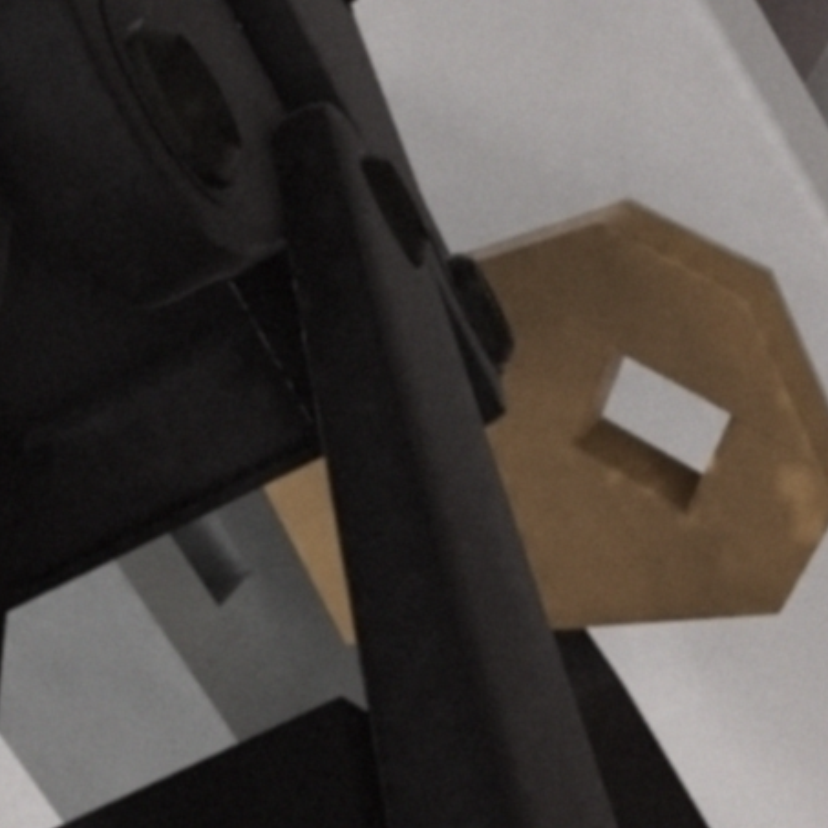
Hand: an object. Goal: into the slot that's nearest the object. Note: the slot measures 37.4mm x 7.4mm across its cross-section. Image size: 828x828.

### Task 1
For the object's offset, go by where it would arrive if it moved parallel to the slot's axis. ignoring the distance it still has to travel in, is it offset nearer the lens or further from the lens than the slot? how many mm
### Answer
nearer the lens, 2 mm
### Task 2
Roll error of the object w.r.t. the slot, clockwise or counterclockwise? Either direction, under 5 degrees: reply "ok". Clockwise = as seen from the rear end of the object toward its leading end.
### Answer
ok
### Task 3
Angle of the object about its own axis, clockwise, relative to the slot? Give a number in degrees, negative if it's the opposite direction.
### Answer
3
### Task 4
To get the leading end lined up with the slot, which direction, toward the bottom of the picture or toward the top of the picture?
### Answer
Up
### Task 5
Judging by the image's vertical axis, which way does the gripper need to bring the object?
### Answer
Up
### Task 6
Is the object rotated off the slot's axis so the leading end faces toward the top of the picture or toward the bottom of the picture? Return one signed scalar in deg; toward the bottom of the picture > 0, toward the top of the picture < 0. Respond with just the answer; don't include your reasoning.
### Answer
-6
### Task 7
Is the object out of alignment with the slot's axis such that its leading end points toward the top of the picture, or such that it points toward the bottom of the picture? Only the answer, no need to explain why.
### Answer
Up
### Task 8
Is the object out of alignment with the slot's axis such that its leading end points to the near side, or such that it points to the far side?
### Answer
Far side
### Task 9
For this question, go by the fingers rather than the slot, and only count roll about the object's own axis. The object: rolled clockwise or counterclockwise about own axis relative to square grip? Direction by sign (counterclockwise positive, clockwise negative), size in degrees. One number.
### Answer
-2
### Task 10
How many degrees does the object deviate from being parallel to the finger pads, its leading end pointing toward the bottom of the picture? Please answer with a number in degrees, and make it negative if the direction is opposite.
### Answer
0
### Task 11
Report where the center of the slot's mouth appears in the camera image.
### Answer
(151, 463)
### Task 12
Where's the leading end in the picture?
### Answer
(287, 488)
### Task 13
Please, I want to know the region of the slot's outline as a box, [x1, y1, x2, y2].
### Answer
[43, 317, 252, 608]
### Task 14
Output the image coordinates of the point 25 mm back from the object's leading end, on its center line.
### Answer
(458, 455)
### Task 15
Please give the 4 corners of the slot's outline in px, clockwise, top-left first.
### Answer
(43, 346), (84, 317), (252, 571), (219, 608)
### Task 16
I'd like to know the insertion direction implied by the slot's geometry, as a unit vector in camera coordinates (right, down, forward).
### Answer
[-0.74, 0.34, 0.58]
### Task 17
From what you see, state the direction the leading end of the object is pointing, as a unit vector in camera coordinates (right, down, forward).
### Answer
[-0.71, 0.23, 0.66]
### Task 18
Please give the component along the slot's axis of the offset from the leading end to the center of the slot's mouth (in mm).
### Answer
21
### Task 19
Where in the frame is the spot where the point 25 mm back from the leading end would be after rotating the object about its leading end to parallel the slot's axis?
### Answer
(465, 424)
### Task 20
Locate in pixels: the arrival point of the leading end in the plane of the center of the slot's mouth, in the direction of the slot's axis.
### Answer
(162, 533)
